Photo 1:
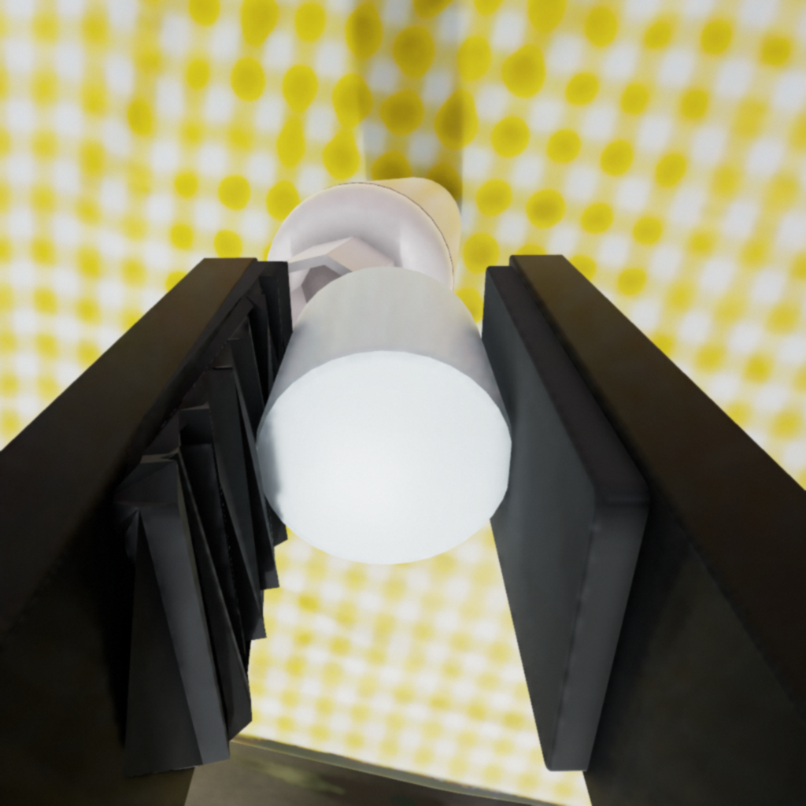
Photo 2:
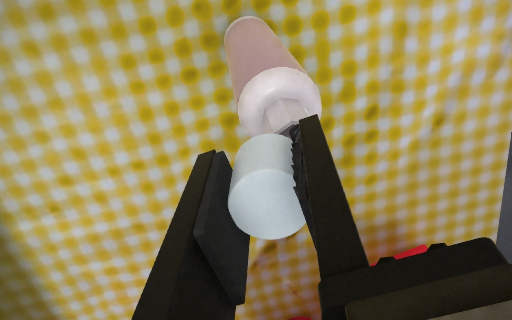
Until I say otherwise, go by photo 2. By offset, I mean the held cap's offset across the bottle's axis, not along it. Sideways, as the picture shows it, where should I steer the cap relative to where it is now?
Further right
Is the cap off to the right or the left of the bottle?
It's off to the left.
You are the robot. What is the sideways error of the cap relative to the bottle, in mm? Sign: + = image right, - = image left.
-11.8 mm
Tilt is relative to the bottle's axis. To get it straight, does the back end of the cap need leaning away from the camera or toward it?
Away from the camera
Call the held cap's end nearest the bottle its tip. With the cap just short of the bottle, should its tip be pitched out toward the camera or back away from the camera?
Out toward the camera
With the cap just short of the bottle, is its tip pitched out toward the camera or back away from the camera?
Back away from the camera
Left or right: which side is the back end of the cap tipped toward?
Left
